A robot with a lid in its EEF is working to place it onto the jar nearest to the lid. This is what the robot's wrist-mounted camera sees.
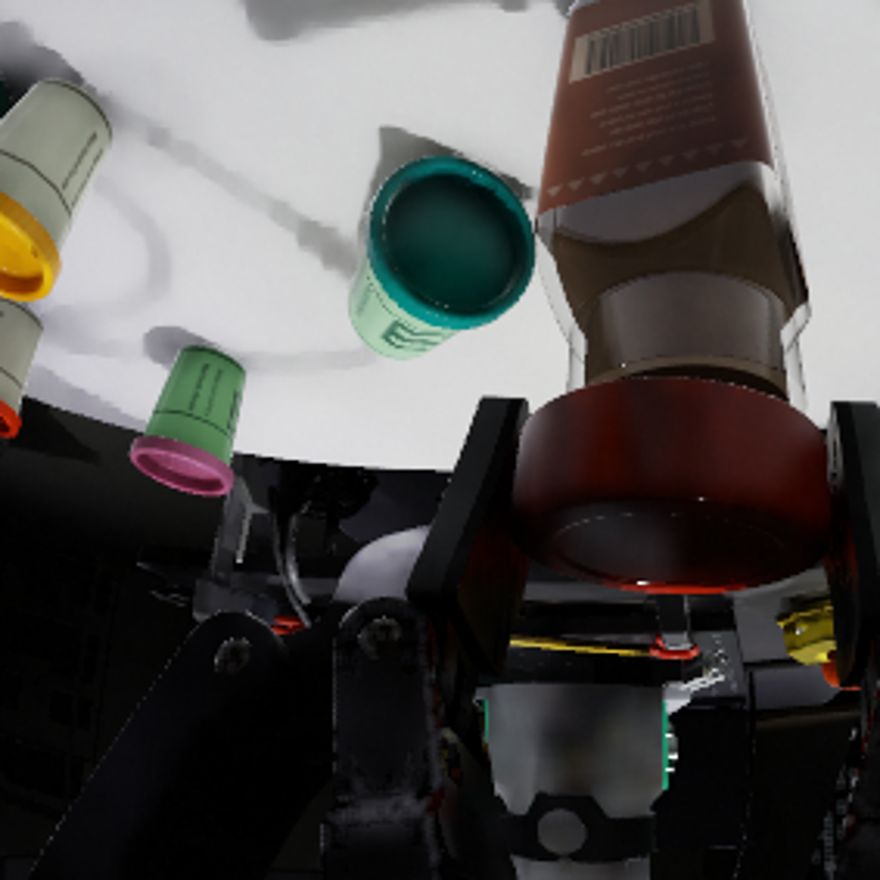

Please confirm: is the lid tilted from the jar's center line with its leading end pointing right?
Yes

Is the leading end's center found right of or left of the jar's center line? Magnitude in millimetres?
Left, 2.2 mm

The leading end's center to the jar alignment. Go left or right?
Right

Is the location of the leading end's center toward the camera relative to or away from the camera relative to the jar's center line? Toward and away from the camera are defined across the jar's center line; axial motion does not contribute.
Toward
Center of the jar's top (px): (686, 419)
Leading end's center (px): (672, 456)
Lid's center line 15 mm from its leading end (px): (668, 554)
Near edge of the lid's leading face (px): (668, 373)
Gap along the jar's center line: 8.8 mm
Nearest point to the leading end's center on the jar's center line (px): (688, 470)
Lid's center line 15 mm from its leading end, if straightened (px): (675, 555)
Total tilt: 4.4°
